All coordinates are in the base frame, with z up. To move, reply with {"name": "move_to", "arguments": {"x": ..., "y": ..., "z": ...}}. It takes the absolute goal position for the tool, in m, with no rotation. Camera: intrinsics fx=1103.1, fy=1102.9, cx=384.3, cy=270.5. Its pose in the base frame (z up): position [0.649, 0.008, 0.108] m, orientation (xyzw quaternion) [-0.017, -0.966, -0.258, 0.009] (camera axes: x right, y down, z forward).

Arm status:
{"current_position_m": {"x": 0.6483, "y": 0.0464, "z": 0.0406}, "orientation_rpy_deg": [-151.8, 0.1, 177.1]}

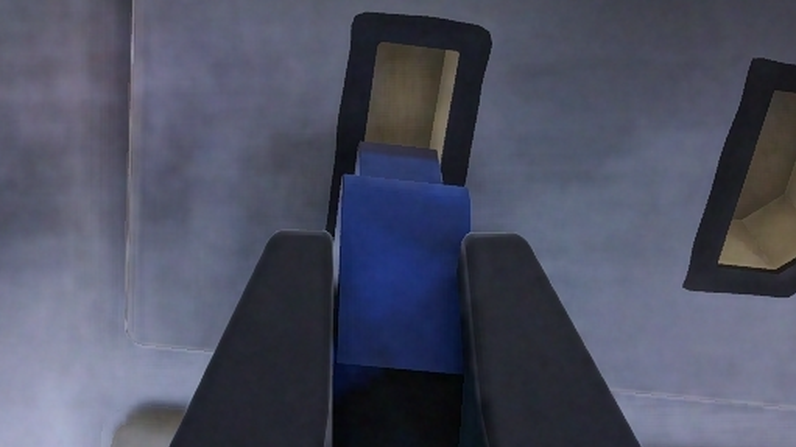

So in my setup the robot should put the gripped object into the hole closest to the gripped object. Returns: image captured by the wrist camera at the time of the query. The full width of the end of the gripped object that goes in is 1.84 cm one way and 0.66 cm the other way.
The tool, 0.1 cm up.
{"name": "move_to", "arguments": {"x": 0.6483, "y": 0.0464, "z": 0.0416}}
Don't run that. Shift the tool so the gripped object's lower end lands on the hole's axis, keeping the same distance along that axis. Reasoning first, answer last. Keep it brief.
Now at {"x": 0.6483, "y": 0.0464, "z": 0.0406}
Move by {"x": -0.0022, "y": -0.0052, "z": 0.0000}
x: 0.6483 - 0.0022 = 0.6461
y: 0.0464 - 0.0052 = 0.0412
z: 0.0406 + 0.0000 = 0.0406
Answer: {"name": "move_to", "arguments": {"x": 0.6461, "y": 0.0412, "z": 0.0406}}
